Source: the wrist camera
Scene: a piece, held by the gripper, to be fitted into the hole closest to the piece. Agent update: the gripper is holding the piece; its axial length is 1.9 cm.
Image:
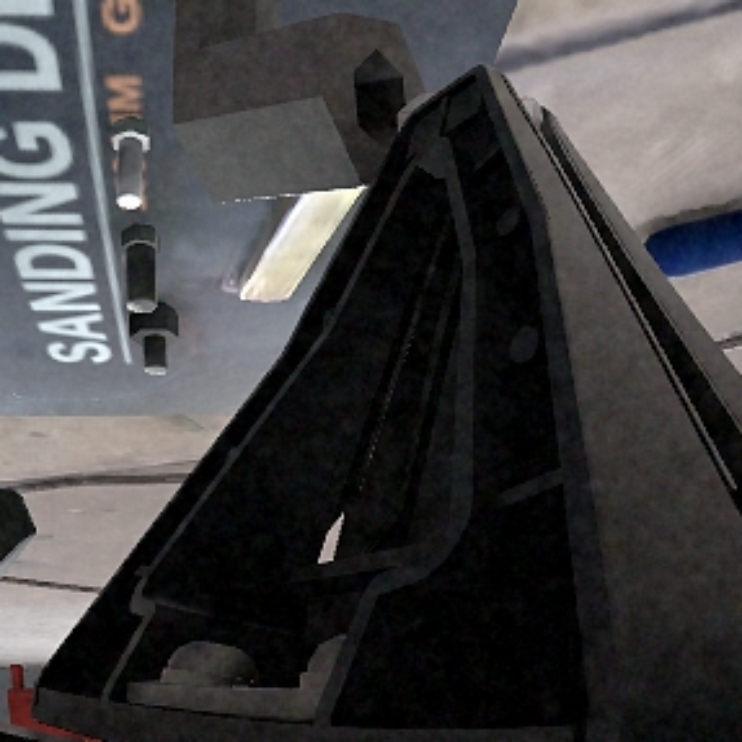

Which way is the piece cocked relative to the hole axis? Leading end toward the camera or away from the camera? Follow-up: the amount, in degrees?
Away, 15 deg
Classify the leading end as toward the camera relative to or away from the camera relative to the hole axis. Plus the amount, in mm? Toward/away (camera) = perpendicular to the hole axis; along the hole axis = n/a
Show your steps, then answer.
Leading end at (418, 131), hole at (381, 99)
Gap along the axis ≈ 3.9 mm
Pushed straight in, it lands at (394, 135)
Its miss has a component of 7.5 px away from the camera
Scale that way ≈ 4.06 px/mm
Offset = 7.5 / 4.06 = 1.8 mm
Answer: Away, 1.8 mm
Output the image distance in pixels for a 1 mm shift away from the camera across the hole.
4.1
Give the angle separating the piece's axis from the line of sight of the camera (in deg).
44 deg
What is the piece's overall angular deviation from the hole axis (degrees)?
15 deg
